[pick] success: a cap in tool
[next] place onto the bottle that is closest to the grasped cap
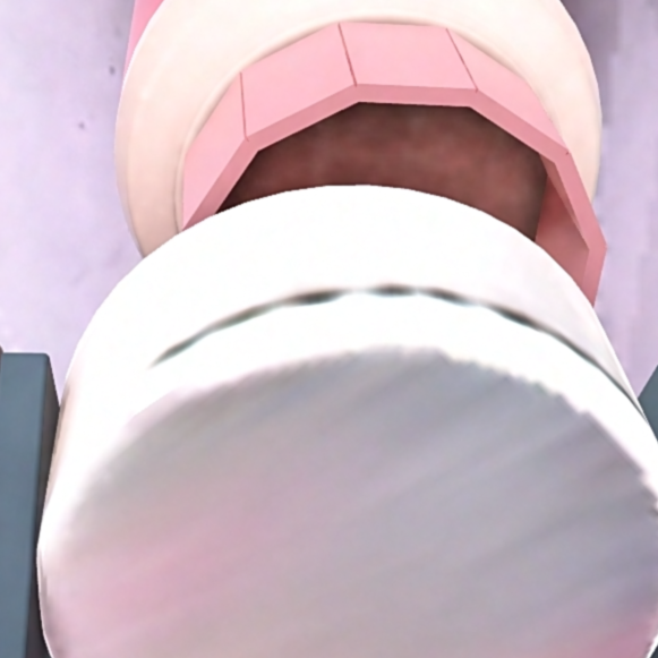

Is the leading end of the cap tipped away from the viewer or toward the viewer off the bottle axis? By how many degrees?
toward, 1°
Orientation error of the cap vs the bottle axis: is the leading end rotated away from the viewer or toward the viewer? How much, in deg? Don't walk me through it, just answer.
toward, 1°
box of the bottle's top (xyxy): [179, 84, 602, 460]
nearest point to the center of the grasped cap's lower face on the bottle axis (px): (414, 377)
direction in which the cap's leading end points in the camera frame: [-0.05, -0.57, 0.82]
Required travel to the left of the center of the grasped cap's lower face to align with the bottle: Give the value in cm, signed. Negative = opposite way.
-0.62
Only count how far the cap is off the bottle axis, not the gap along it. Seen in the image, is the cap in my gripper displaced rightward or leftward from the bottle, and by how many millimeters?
Leftward, 6.2 mm
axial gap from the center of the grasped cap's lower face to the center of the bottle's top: 1.34 cm
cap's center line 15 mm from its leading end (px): (357, 565)
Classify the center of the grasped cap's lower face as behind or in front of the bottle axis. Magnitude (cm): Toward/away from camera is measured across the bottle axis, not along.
behind, 0.32 cm
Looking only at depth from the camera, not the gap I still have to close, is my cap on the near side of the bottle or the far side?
It's on the far side.
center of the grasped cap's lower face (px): (338, 429)
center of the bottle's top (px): (391, 290)
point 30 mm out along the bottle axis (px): (450, 520)
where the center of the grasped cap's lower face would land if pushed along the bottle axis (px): (324, 338)
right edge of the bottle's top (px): (605, 245)
